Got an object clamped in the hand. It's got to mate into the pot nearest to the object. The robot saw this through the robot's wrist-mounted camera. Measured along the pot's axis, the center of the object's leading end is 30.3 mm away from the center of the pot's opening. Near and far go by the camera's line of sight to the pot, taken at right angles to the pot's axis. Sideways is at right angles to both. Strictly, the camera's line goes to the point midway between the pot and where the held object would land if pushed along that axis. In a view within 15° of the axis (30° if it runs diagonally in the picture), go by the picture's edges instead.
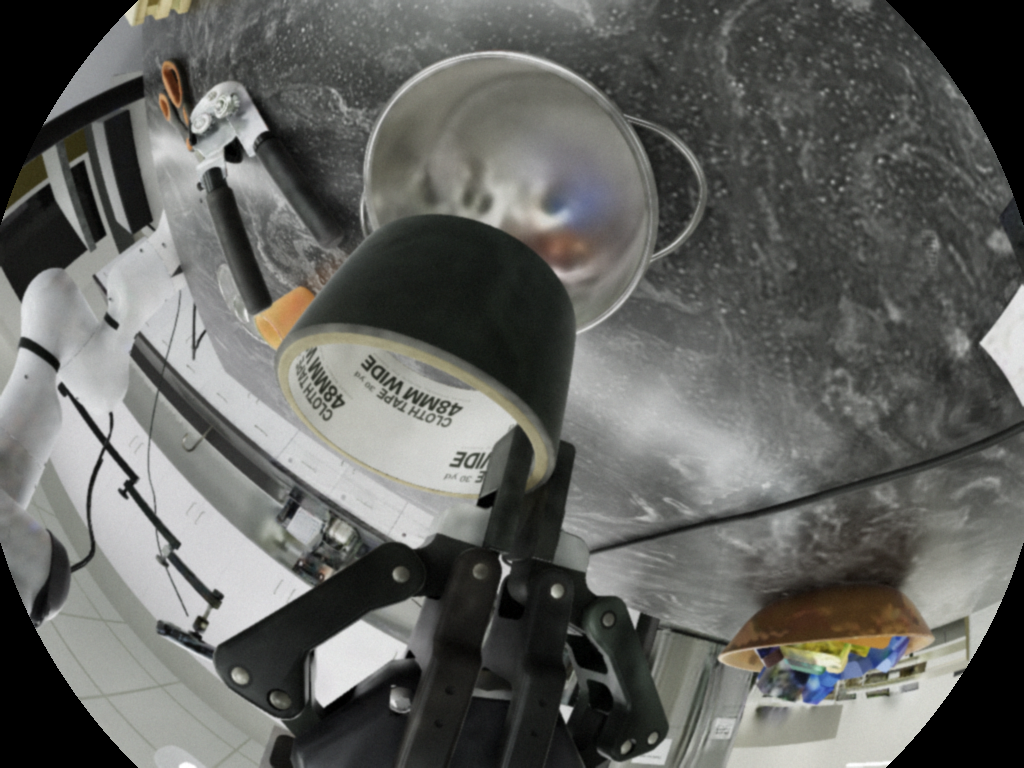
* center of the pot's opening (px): (487, 213)
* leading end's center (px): (453, 323)
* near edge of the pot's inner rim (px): (604, 107)
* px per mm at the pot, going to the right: 2.6
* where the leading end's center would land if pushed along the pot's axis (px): (489, 282)
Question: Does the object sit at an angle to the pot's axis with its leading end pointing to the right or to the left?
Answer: left
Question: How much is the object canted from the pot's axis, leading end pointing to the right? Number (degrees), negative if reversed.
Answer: -11
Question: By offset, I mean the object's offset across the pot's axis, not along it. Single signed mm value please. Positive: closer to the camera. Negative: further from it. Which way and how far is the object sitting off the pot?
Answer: -22.9
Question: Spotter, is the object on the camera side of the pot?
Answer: No
